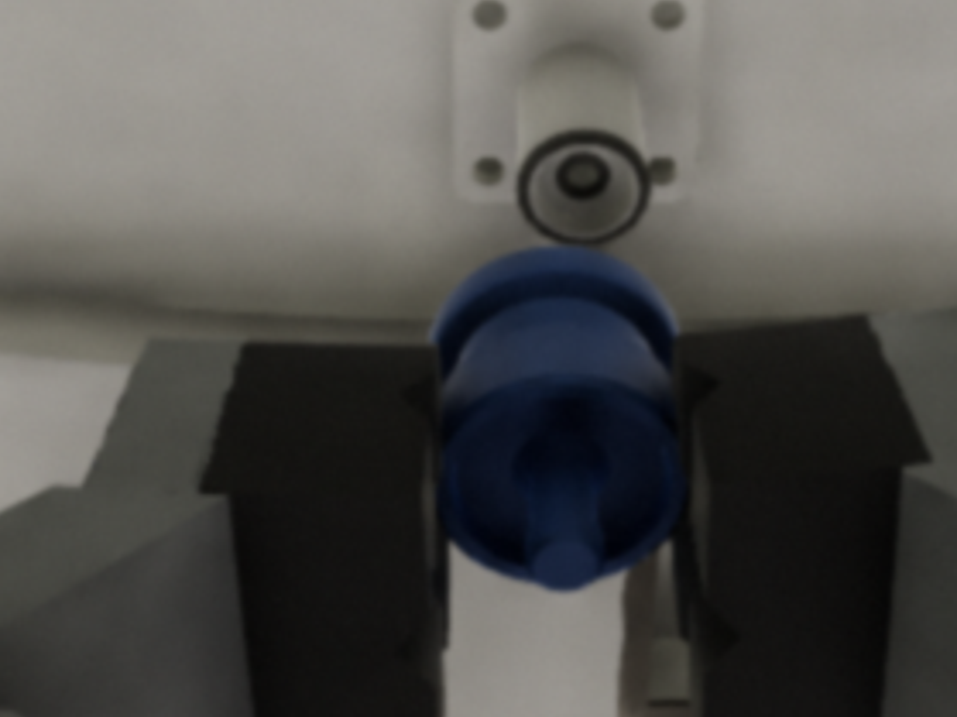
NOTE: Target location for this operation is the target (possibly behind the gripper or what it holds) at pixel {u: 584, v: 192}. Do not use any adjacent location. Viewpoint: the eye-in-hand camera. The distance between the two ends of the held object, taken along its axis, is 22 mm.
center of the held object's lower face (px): (554, 351)
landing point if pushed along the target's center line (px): (551, 266)
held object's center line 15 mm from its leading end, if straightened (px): (557, 504)
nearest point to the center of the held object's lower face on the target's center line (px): (589, 273)
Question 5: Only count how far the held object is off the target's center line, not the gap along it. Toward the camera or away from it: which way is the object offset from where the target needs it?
Away
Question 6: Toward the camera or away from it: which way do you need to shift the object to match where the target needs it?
Toward
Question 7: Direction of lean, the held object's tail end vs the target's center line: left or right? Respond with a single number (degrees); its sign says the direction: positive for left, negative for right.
-1
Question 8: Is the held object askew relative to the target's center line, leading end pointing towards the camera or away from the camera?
away
